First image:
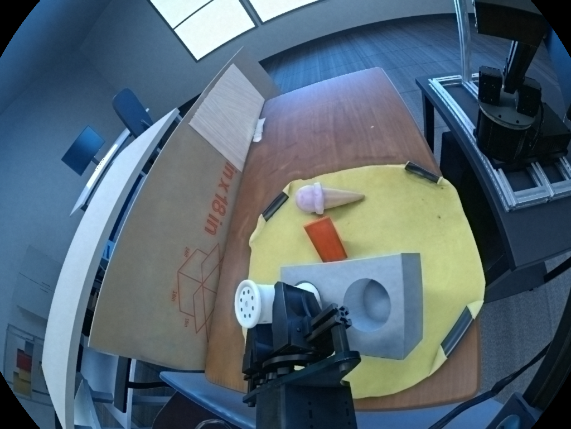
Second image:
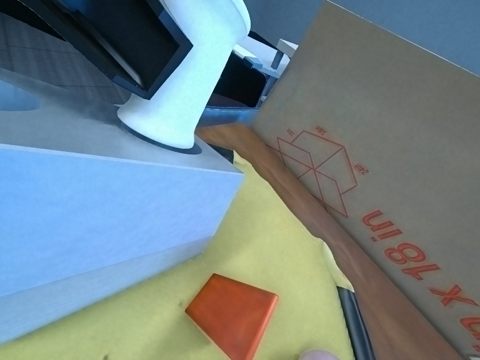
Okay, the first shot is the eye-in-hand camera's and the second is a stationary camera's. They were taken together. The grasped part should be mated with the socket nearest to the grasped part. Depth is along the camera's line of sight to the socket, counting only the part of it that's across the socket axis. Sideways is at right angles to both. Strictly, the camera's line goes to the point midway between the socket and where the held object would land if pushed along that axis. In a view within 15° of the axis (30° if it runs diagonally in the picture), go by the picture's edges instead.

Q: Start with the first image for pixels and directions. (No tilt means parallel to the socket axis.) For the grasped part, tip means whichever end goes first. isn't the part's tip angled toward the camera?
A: yes

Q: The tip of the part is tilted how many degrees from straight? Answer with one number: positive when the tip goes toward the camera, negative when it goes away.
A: +2°

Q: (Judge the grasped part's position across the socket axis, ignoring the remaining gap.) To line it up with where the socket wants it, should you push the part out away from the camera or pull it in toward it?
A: Push out

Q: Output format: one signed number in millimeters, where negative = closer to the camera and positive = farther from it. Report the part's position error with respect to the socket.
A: -4

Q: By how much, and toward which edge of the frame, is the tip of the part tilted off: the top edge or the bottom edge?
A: 5° toward the bottom edge

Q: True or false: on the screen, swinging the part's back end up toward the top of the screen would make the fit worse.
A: True

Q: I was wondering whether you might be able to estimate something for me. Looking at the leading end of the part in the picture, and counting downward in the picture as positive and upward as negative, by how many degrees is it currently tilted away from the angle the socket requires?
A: +5°
